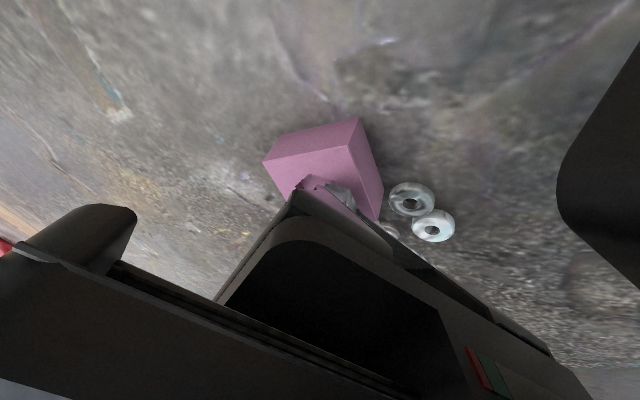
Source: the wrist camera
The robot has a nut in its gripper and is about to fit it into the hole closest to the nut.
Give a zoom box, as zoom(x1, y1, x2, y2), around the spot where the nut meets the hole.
zoom(260, 120, 410, 270)
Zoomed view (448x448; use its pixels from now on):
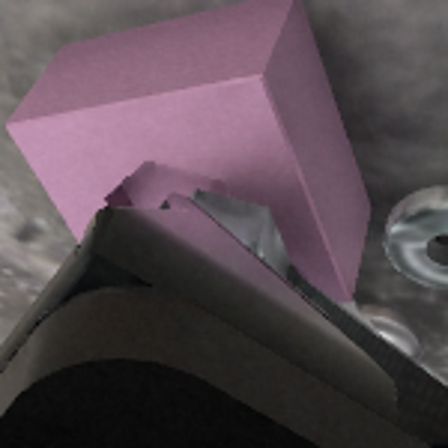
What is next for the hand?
Tilt the nut's rear end 5 degrees to the far side, pivoting on its leading end. Move the nut 8 mm left and 2 mm to the far side. Then slide it straight in.
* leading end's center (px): (223, 241)
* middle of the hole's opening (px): (178, 220)
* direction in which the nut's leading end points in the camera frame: [0.25, -0.64, 0.73]
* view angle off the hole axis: 47 degrees
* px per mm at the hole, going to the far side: 4.2
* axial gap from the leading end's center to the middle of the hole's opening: 3 mm
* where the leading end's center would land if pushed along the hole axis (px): (228, 229)
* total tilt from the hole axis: 5 degrees
